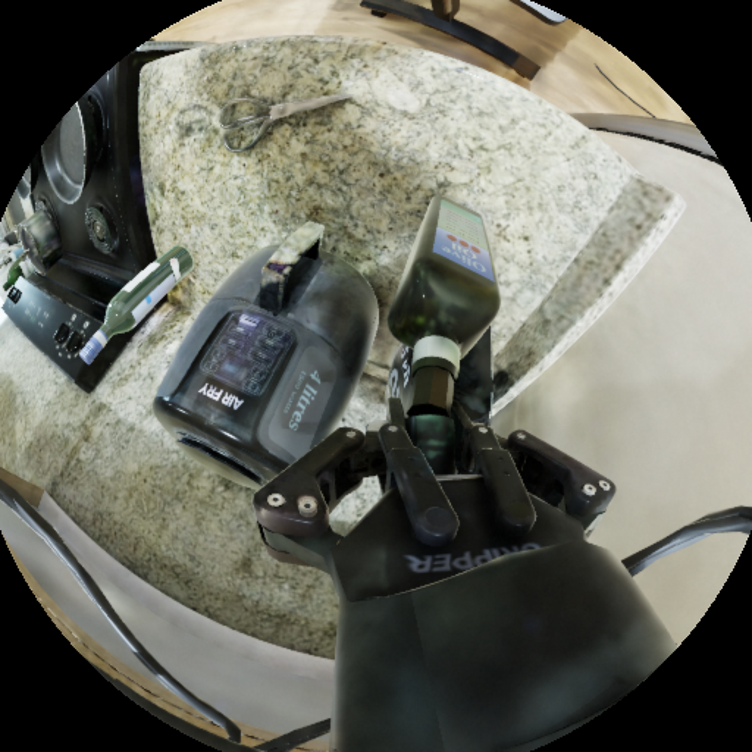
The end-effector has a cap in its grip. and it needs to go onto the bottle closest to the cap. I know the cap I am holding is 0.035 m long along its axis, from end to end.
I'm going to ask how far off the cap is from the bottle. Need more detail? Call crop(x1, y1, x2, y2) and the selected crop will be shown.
crop(370, 360, 520, 510)
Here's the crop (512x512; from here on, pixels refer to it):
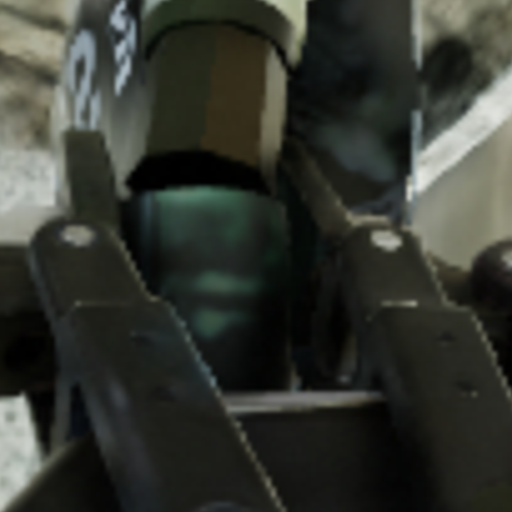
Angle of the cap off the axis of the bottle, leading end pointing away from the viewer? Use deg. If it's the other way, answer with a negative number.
-14
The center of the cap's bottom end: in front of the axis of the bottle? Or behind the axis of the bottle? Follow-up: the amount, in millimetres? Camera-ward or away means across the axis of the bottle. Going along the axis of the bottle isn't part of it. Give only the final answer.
0 mm
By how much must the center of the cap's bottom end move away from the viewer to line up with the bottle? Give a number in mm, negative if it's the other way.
0
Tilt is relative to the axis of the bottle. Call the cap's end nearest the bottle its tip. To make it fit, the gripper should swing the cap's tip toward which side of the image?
Right
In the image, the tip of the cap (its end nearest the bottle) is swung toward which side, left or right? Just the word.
left
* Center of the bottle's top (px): (198,191)
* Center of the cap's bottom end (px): (192,216)
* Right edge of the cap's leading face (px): (286,214)
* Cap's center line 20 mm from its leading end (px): (194,338)
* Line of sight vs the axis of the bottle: 58 deg
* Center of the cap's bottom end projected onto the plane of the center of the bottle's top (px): (196,191)
